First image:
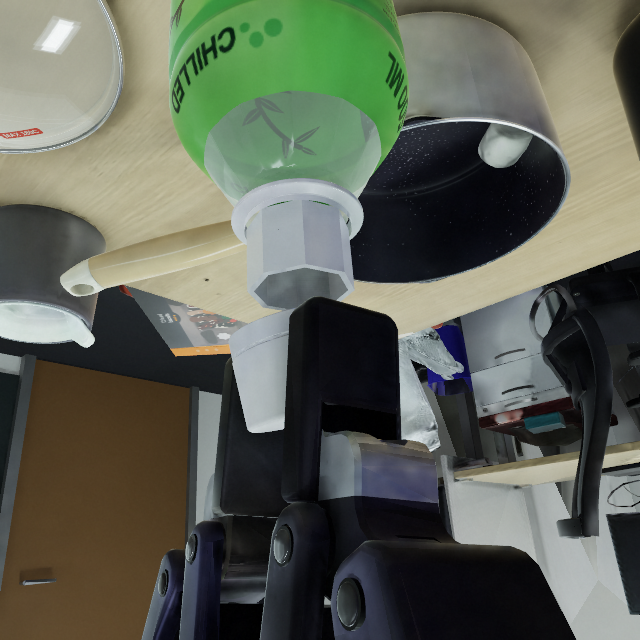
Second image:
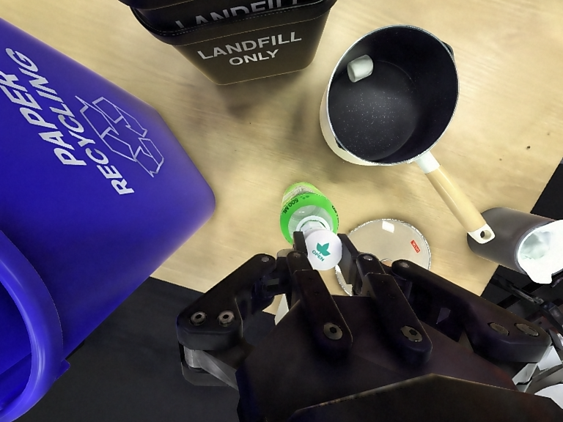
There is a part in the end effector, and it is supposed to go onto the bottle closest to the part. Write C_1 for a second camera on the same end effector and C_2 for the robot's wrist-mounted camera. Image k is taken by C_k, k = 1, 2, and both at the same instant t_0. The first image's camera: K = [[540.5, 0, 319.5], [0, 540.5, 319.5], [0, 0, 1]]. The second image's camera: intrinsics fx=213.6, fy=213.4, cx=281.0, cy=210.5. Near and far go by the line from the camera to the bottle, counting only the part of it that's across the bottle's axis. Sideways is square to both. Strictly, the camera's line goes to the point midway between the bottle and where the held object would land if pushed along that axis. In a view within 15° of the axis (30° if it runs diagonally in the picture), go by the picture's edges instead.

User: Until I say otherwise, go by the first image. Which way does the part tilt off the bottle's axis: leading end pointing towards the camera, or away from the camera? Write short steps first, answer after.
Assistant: Leading end at (293, 326)
10 mm back along its center line: (304, 368)
If it were straight, that would be at (295, 368)
The difference has a component of 2.0 px away from the camera
At about 1.46 px/mm, that's 2.0 / 1.46 = 1.4 mm
Its back end leans asin(1.4 / 10) = 8° that way, so its leading end points towards the camera
Answer: towards
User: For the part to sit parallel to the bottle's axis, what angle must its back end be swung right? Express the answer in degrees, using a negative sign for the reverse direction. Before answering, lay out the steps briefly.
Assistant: Leading end at (293, 326)
10 mm back along its center line: (304, 368)
If it were straight, that would be at (295, 368)
The difference has a component of 8.4 px right
At about 4.56 px/mm, that's 8.4 / 4.56 = 1.8 mm
Its back end leans asin(1.8 / 10) = 10° that way, so its leading end points left
Answer: -10
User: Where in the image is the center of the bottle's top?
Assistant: (301, 290)
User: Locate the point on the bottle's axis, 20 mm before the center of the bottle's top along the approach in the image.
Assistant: (306, 373)
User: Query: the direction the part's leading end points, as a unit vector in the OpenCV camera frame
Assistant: [-0.25, -0.94, 0.25]
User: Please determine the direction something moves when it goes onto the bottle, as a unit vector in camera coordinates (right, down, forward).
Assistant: [-0.07, -0.91, 0.40]
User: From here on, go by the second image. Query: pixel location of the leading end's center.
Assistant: (317, 245)
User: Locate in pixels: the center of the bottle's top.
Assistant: (315, 239)
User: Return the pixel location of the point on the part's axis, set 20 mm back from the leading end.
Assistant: (322, 249)
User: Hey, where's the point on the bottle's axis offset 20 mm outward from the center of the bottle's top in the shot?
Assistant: (318, 248)
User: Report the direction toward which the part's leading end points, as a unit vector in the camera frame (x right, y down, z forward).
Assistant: [0.00, 0.02, 1.00]
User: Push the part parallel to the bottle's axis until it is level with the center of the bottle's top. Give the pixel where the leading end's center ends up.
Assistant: (316, 241)
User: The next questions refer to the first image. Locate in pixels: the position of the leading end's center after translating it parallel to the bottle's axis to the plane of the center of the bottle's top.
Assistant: (292, 291)
